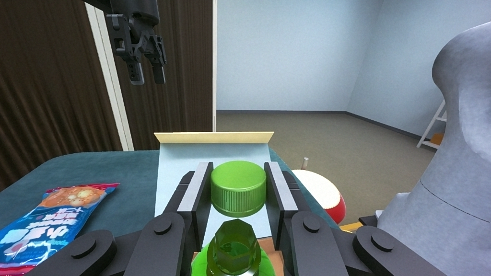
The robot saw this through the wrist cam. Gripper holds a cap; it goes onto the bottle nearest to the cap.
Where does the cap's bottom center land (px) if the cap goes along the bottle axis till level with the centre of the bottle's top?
(236,226)

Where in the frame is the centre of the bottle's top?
(235,236)

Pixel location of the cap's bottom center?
(238,196)

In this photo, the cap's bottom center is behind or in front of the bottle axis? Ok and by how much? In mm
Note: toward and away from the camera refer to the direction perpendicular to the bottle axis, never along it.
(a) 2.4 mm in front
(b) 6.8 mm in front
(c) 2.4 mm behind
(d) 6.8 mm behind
d

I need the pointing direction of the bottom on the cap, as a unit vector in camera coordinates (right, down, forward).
[-0.01, 0.94, 0.34]

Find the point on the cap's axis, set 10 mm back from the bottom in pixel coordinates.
(238,181)

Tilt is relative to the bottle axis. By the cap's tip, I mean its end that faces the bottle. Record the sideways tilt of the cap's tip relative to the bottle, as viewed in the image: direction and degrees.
Right, 4.2°

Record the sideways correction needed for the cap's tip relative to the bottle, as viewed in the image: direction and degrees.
Left, 4.2°

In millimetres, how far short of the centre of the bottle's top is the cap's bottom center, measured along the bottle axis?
24.2 mm

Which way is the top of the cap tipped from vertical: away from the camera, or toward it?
away

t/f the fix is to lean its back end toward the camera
true

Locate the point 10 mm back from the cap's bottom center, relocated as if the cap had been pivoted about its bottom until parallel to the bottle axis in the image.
(239,182)
